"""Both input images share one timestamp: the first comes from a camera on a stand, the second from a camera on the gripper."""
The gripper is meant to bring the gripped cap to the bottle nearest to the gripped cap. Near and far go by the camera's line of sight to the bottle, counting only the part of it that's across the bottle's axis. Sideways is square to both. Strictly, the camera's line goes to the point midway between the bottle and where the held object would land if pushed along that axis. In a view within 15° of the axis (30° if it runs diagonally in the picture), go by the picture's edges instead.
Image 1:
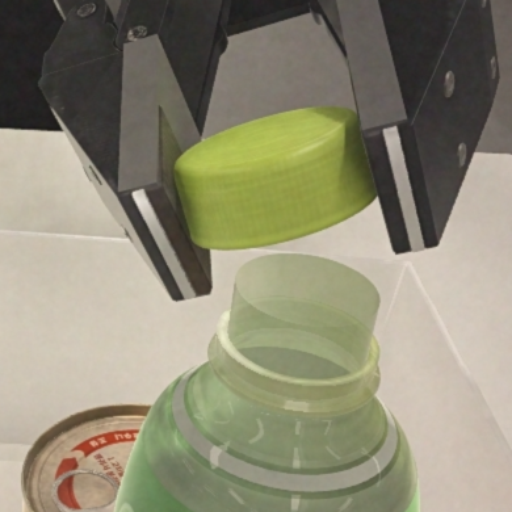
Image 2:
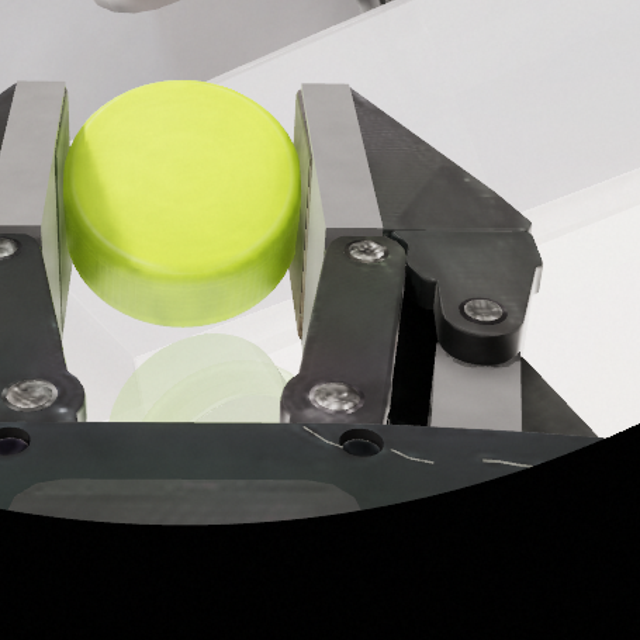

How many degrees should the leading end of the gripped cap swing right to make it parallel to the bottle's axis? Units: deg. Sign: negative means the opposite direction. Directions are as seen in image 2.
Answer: 16
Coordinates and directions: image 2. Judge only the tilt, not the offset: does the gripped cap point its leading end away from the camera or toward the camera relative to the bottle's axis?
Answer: Away
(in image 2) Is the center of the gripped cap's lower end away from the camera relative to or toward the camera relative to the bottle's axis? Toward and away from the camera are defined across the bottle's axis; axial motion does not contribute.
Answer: Away
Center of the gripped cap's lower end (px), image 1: (283, 210)
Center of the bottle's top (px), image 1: (306, 287)
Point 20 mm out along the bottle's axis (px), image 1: (326, 186)
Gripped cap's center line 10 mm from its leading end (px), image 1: (266, 150)
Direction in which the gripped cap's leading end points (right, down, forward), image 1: [0.31, 0.91, 0.29]
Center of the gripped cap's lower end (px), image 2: (182, 224)
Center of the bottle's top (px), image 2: (194, 414)
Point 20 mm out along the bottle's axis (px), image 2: (132, 336)
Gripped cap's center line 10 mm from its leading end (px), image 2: (182, 181)
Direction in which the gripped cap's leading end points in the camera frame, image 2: [-0.02, 0.52, 0.86]
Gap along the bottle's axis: 21.4 mm
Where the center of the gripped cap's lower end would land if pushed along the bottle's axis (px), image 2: (241, 313)
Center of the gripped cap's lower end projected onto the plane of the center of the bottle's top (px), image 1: (263, 325)
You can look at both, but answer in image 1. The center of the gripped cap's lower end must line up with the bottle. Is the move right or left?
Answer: Right
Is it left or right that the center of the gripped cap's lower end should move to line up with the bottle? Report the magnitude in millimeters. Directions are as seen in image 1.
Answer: 6.0 mm right
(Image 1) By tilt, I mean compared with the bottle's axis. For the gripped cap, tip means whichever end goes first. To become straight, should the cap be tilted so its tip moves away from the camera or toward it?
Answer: It should be tilted so its tip moves away from the camera.
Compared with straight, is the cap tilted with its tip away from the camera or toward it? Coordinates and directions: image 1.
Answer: It's tilted with its tip toward the camera.
